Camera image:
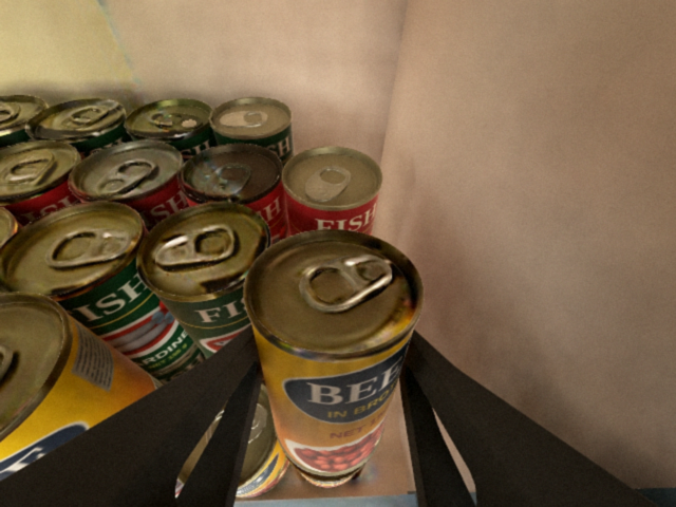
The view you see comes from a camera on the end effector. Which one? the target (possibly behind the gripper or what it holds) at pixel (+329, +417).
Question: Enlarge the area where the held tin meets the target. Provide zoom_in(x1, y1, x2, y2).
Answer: zoom_in(160, 177, 490, 507)
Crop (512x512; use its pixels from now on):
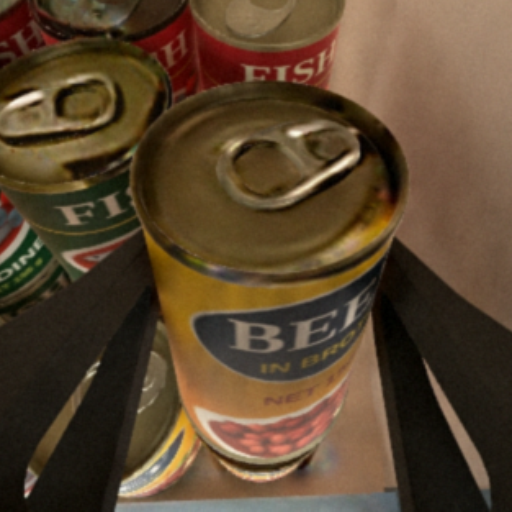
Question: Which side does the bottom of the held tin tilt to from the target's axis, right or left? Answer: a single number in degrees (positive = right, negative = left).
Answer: -0.2
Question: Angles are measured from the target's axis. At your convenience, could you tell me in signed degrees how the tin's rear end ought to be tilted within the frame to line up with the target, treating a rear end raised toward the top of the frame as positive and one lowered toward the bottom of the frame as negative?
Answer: -11.8°
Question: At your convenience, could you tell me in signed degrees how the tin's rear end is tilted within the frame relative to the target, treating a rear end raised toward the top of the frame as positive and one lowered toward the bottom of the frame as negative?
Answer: +11.8°
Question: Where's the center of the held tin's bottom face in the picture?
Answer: (263, 361)
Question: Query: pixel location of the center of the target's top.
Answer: (263, 372)
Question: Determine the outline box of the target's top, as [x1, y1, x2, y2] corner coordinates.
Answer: [182, 291, 341, 472]
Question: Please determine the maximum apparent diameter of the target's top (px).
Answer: 181 px
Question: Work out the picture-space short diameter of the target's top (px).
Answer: 159 px
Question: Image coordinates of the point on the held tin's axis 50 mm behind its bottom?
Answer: (267, 266)
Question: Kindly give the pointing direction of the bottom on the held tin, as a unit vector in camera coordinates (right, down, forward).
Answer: [-0.03, 0.78, 0.62]
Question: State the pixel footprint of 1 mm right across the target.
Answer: 3.0
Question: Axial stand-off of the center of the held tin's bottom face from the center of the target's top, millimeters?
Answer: Unclear when looking along the axis: roughly 10 to 29 mm. A side view would help.
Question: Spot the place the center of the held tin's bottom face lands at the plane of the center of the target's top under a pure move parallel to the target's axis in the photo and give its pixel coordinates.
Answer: (263, 372)
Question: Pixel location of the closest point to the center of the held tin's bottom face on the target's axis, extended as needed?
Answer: (263, 361)
